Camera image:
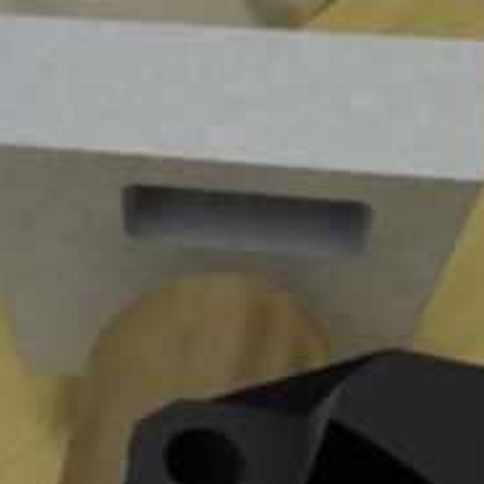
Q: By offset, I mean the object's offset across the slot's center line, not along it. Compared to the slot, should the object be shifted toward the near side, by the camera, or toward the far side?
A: Toward the near side, 7.0 mm.
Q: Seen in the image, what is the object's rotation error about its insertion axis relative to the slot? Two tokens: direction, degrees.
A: anticlockwise 2
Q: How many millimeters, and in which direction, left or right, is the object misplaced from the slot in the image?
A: 1.1 mm, left
